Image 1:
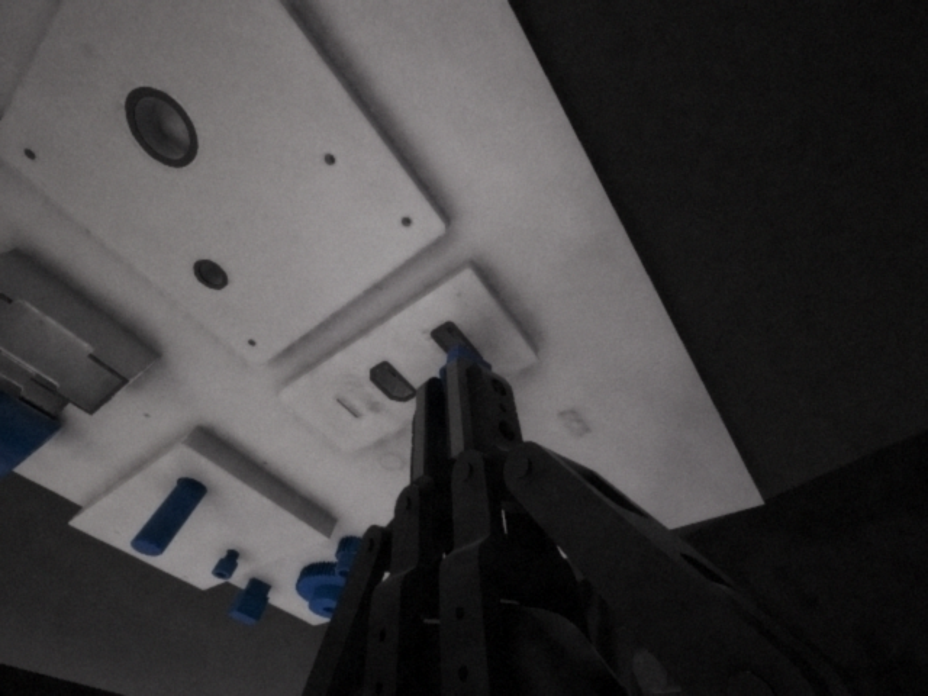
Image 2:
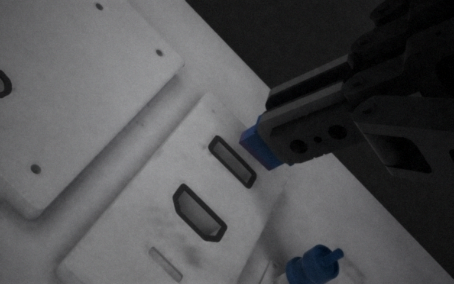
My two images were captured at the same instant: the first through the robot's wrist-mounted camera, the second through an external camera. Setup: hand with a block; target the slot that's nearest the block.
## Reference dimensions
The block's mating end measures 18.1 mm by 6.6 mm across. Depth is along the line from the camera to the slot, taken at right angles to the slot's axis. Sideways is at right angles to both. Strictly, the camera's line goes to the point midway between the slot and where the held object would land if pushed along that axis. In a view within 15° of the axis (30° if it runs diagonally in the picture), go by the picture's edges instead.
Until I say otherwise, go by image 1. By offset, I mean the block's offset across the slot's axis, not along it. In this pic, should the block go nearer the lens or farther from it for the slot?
Farther
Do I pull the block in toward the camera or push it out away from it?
Push it out away from the camera, 0.7 mm.
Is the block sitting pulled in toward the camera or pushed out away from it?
Pulled in toward the camera, 0.7 mm.
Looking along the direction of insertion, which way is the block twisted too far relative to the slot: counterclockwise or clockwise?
counterclockwise
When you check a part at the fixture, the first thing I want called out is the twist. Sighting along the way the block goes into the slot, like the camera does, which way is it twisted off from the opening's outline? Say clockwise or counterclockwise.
counterclockwise
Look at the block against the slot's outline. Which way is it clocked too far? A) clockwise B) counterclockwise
B
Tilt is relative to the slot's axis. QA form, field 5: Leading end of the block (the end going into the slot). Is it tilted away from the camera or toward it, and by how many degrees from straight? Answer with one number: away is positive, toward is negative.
-7°
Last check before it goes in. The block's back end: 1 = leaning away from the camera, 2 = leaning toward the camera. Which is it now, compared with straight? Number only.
1
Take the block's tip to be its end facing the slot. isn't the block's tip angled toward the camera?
yes
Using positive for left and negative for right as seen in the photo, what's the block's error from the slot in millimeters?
-6.0 mm
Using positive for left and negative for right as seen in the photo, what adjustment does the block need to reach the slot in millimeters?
+6.0 mm
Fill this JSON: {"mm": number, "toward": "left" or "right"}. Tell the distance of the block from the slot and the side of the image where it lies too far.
{"mm": 6.0, "toward": "right"}
